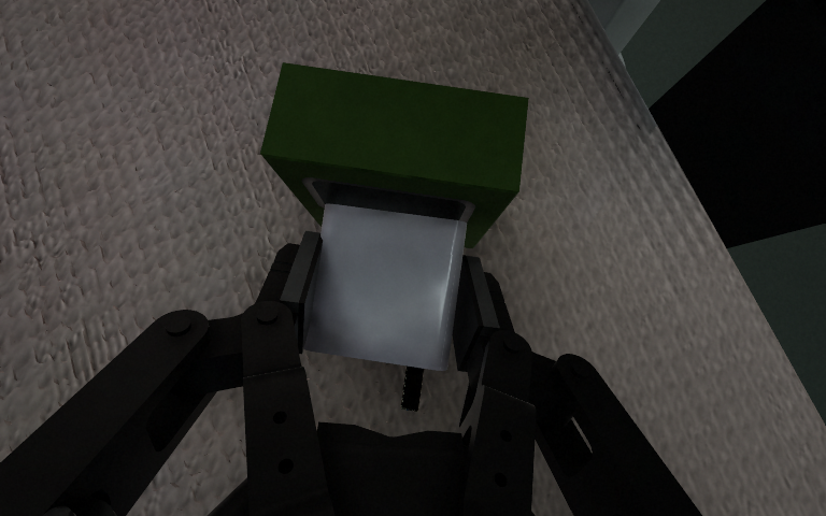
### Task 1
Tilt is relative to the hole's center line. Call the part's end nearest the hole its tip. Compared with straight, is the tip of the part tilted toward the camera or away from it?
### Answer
The tip is tilted 8° toward the camera.
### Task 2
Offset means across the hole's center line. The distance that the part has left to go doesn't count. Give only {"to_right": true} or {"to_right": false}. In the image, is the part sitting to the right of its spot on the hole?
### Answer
{"to_right": true}
